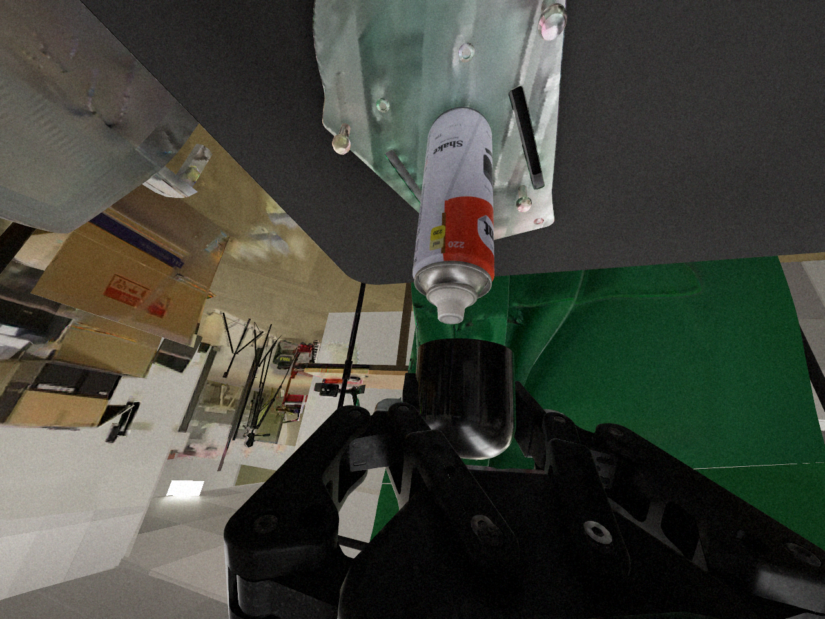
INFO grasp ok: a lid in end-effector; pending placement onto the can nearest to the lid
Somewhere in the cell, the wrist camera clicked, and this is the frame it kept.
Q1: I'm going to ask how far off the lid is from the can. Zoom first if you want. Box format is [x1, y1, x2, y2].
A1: [360, 240, 570, 450]
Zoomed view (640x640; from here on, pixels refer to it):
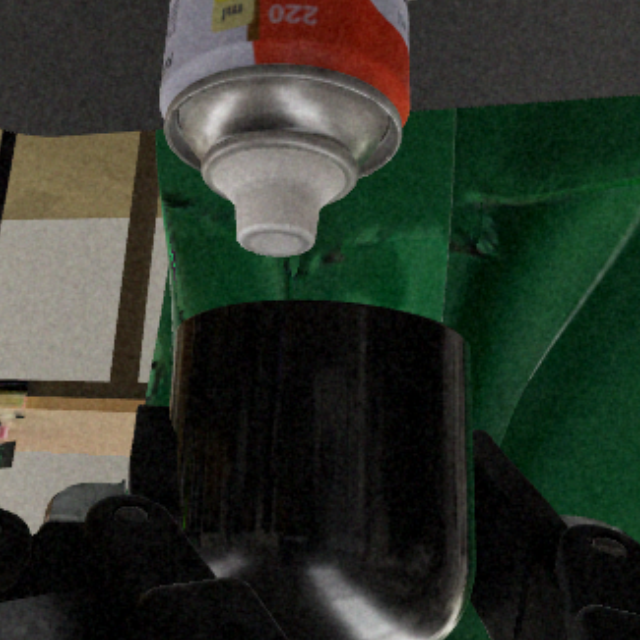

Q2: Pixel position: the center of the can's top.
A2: (275, 243)

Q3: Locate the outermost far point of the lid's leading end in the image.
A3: (314, 381)

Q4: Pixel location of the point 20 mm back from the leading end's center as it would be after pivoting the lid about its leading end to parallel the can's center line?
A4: (315, 455)

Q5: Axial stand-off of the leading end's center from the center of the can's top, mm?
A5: 21.5 mm

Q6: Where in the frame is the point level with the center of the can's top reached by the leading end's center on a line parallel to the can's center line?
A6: (321, 240)

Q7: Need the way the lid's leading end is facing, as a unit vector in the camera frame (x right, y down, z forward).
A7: [0.10, -0.91, 0.41]

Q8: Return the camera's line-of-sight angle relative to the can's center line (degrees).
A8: 68

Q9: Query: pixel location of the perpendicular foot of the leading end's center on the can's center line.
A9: (270, 347)

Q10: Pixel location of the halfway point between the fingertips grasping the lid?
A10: (300, 455)

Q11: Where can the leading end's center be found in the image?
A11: (318, 346)

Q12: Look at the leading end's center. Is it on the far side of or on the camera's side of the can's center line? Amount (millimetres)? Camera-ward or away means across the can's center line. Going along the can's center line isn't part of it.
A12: 2.9 mm to the camera's side
